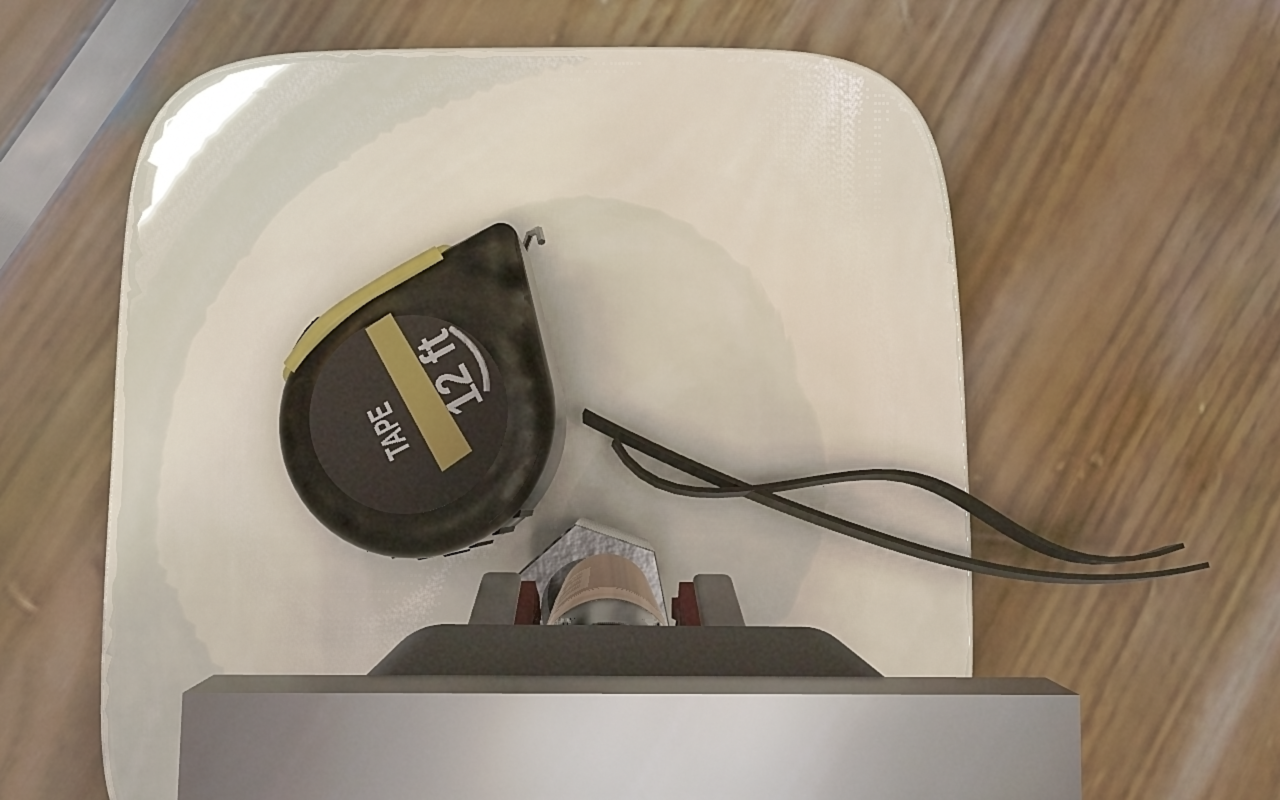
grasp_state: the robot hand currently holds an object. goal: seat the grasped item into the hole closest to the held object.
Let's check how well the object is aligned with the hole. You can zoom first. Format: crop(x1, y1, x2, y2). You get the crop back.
crop(520, 500, 730, 710)
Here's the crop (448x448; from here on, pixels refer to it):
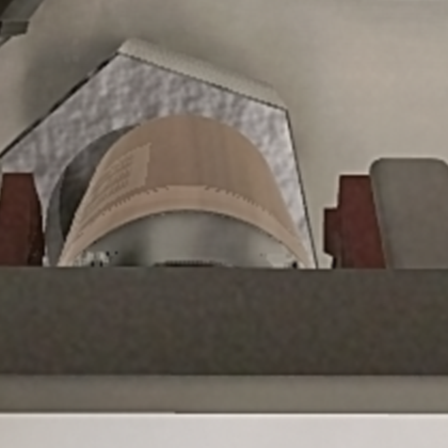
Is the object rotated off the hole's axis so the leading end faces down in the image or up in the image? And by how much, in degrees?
Up, 1°
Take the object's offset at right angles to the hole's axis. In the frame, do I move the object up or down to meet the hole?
down
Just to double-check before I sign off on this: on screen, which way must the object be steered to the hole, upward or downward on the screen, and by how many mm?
Downward, 3.2 mm
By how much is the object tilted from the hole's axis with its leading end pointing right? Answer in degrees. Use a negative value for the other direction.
-1
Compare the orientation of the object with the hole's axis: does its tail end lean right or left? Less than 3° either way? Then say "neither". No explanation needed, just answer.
neither
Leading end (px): [183, 210]
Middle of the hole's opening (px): [151, 231]
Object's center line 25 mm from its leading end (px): [184, 260]
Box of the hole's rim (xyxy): [44, 123, 258, 340]
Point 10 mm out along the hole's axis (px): [149, 246]
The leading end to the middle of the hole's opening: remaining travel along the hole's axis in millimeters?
Unclear from nearly end-on: about 5 to 24 mm. A side view would settle it.
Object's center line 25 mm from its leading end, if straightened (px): [181, 253]
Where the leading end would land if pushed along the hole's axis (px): [184, 197]
